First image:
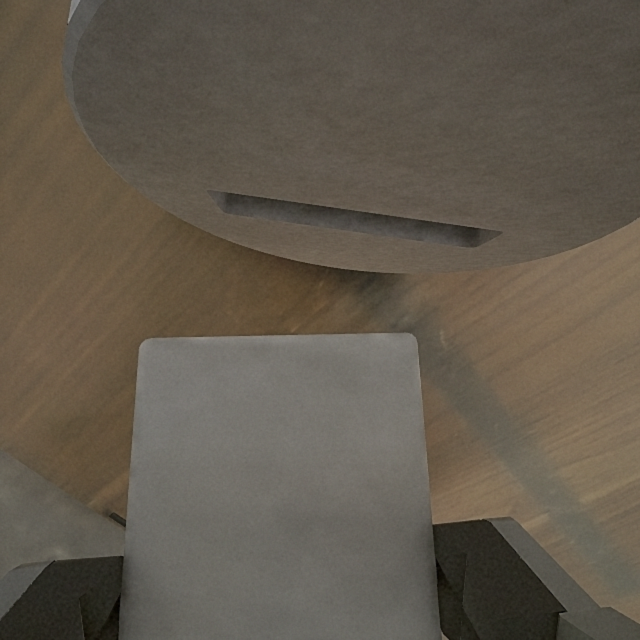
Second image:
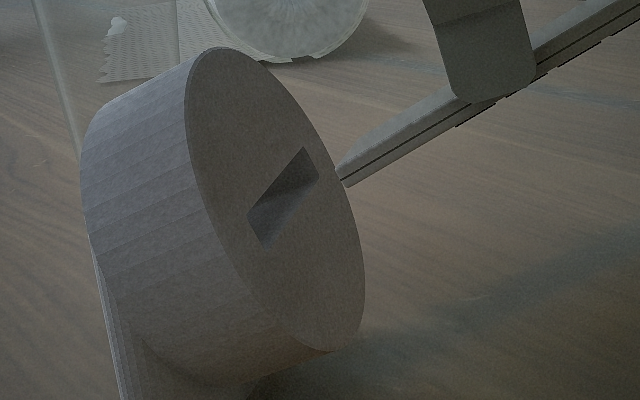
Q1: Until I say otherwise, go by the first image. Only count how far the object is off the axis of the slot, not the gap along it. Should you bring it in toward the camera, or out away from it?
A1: Out away from it
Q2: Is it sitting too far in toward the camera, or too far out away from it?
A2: Too far in toward the camera
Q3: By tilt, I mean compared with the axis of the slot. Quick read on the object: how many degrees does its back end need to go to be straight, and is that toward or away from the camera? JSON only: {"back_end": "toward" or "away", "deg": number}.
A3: {"back_end": "away", "deg": 5}
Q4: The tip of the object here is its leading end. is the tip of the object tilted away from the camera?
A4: yes
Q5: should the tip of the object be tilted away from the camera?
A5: no
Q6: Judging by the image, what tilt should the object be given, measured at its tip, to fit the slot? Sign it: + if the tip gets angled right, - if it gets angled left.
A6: 8°
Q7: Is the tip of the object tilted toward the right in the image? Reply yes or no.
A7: no
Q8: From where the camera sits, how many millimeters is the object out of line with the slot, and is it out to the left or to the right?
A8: 9.8 mm, to the left
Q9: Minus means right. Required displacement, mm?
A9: -9.8 mm
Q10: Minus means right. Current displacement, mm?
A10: 9.8 mm
